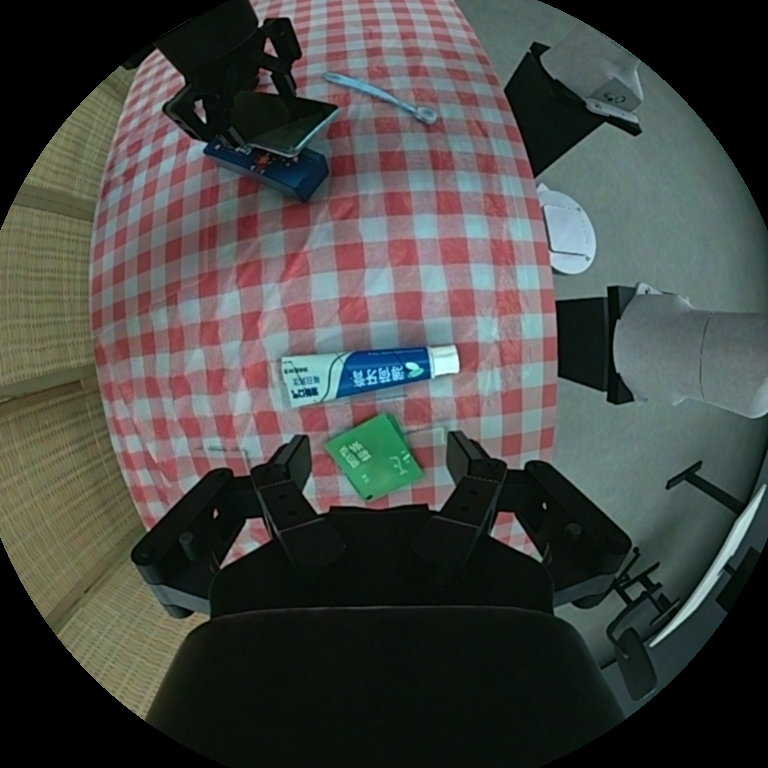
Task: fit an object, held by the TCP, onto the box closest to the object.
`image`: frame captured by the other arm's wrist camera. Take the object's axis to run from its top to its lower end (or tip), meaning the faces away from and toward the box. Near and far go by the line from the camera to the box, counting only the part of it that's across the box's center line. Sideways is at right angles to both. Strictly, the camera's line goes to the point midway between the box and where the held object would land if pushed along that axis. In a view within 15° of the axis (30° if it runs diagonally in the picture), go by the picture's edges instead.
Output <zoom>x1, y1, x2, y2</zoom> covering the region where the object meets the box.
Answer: <zoom>180, 0, 450, 270</zoom>
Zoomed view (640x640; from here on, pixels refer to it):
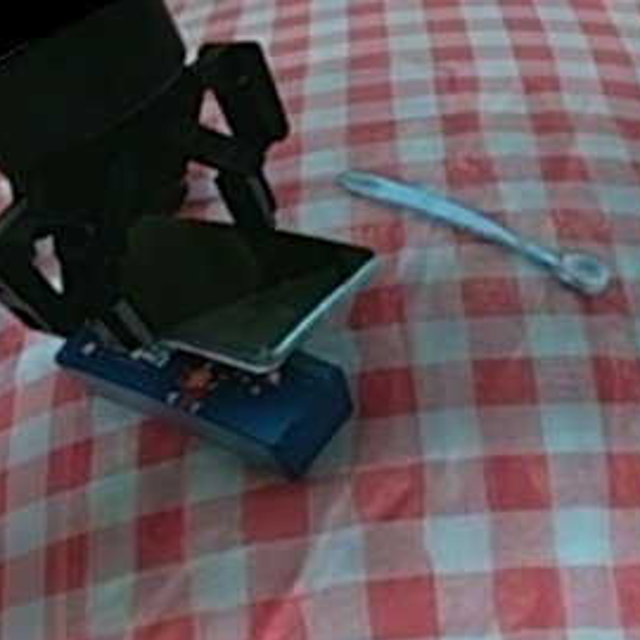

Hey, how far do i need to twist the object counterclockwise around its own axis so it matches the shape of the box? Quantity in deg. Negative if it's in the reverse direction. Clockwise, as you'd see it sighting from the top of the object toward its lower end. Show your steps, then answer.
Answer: Across its lower end, its midline runs from (146, 339) to (253, 231)
Matched to the box, that would run from (146, 339) to (252, 231)
So it's rolled about 1° clockwise
Answer: +1

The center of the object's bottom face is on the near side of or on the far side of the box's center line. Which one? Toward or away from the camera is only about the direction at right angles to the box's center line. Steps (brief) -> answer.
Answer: Lower end at (200, 282), box at (179, 354)
Gap along the axis ≈ 25.4 mm
Pushed straight on, it lands at (216, 310)
Its miss has a component of 18.8 px to the far side
Scale that way ≈ 1.3 px/mm
Offset = 18.8 / 1.3 = 14.5 mm
Answer: far side

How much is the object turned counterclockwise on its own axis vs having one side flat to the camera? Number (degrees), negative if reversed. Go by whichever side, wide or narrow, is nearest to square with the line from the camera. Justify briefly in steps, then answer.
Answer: Across its lower end, its midline runs from (146, 339) to (253, 231)
Square to the camera, that would run from (129, 327) to (273, 241)
So it's rolled about 27° counterclockwise
Answer: +27

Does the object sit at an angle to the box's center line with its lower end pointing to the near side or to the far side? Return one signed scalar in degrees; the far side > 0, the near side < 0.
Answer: -7

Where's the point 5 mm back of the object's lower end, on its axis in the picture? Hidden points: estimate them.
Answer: (195, 275)

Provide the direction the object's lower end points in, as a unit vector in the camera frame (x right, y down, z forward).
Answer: [0.08, -0.11, 0.99]

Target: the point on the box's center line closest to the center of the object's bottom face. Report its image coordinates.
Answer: (160, 327)

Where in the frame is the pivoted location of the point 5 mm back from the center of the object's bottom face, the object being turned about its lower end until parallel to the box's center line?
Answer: (196, 276)
